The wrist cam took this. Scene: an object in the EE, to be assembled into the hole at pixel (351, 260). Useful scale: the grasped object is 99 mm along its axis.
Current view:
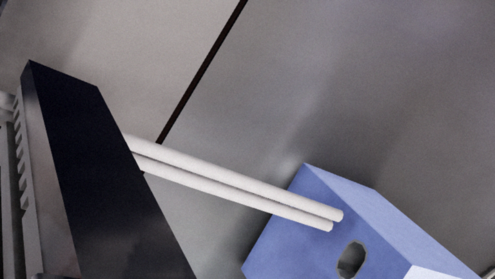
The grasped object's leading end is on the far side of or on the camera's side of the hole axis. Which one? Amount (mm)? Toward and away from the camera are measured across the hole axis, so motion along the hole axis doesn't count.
Far side, 1.5 mm
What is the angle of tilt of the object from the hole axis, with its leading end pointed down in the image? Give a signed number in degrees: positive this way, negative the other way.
1
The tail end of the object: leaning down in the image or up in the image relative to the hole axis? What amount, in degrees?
Up, 1°
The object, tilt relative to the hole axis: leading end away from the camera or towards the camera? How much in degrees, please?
Towards, 3°
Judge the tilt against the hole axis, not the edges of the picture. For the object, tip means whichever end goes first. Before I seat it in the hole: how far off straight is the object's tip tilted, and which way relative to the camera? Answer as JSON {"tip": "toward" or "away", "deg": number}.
{"tip": "toward", "deg": 3}
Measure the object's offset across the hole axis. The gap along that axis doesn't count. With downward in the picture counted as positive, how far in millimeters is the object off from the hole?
-8.1 mm
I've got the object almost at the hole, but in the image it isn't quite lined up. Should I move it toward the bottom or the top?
bottom
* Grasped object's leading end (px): (335, 221)
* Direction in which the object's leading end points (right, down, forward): [0.80, 0.33, 0.49]
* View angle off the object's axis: 48°
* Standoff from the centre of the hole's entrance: 7.0 mm
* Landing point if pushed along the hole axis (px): (354, 227)
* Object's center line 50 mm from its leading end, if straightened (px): (155, 164)
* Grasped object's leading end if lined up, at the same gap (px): (331, 255)
